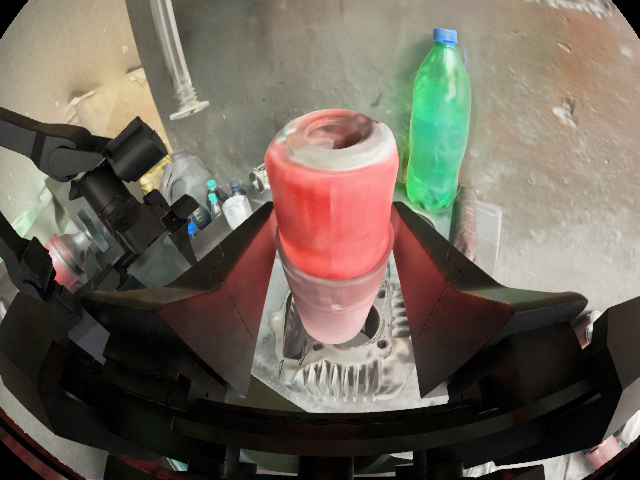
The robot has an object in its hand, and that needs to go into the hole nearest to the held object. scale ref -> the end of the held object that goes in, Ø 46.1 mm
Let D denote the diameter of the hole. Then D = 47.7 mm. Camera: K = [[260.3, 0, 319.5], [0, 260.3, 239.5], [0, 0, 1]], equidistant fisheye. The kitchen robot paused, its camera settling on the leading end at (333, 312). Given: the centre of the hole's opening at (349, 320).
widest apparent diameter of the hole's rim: 58 px
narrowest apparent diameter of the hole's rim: 51 px
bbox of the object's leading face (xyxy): [301, 283, 365, 344]
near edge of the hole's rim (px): (353, 346)
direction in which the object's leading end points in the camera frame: [0.04, 0.58, 0.82]
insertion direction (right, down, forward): [0.12, 0.71, 0.69]
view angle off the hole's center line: 28°
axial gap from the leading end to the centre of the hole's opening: 28 mm
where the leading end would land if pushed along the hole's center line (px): (336, 329)
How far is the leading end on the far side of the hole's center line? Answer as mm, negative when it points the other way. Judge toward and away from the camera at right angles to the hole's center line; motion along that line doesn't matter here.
-7
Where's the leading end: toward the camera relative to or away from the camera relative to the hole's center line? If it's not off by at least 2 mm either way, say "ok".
toward
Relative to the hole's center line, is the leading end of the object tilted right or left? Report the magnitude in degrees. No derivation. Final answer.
left, 4°
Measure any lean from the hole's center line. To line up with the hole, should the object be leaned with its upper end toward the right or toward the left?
Its upper end should be leaned toward the left.
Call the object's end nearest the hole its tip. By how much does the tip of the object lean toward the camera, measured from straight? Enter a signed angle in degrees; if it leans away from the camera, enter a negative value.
-11°
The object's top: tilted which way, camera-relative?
Toward the camera.
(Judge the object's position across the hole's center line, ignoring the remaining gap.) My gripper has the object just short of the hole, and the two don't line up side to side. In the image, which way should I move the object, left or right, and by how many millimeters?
Right, 12 mm
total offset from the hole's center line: 14 mm
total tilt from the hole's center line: 11°
